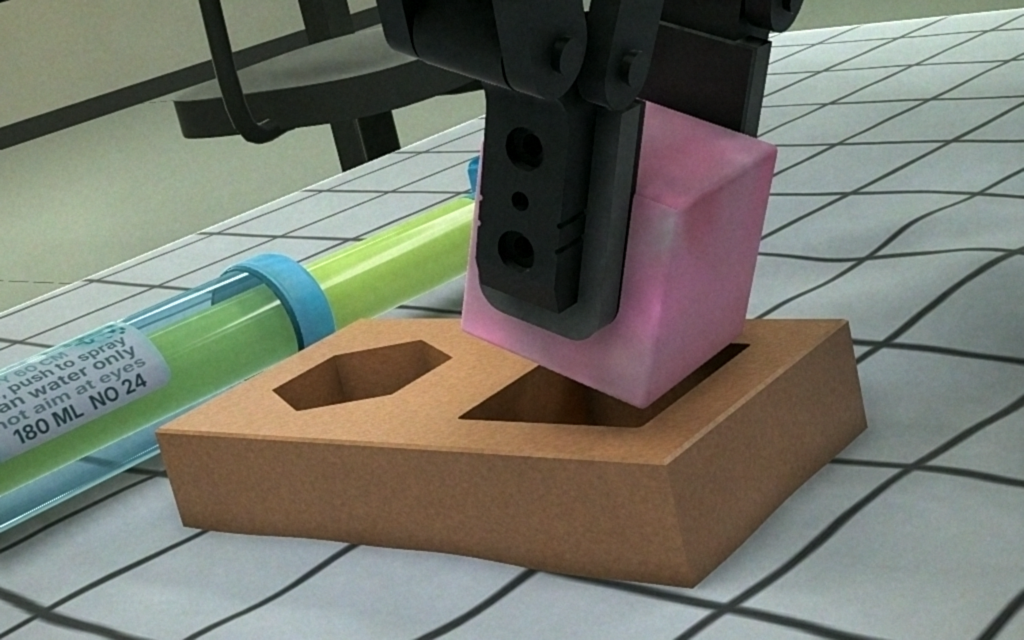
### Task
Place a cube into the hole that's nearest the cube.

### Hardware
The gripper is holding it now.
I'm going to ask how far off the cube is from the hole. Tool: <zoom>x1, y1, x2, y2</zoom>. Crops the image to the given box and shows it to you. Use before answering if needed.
<zoom>380, 140, 880, 640</zoom>
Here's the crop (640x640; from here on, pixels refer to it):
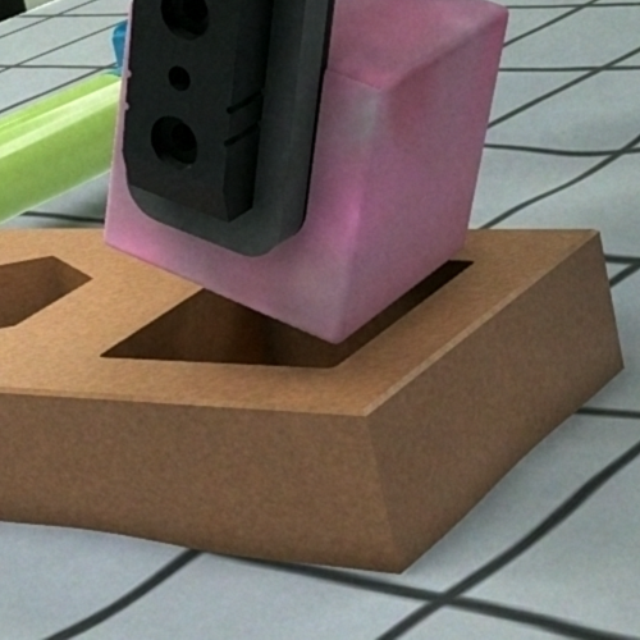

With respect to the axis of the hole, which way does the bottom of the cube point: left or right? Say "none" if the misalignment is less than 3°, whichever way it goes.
Left

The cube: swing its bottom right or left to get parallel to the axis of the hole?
Right

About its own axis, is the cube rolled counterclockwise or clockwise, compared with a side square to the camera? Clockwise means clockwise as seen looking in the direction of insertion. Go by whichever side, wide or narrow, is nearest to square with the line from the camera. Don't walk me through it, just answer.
Clockwise

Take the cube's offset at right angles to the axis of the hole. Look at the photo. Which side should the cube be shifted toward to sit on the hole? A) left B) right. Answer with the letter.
A

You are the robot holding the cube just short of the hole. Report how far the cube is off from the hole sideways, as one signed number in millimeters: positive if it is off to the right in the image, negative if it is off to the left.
+1.4 mm

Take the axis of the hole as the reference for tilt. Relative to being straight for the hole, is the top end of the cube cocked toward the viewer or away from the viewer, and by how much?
Toward the viewer, 13°

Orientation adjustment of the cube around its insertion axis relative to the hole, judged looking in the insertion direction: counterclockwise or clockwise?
clockwise

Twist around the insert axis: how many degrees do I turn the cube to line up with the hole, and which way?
2°, clockwise
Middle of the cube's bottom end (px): (286, 248)
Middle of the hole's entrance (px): (288, 308)
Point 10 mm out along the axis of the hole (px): (272, 236)
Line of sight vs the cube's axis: 61°
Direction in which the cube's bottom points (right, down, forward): [-0.10, 0.87, 0.48]
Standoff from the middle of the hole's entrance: 8.4 mm
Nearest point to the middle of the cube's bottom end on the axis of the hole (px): (274, 248)
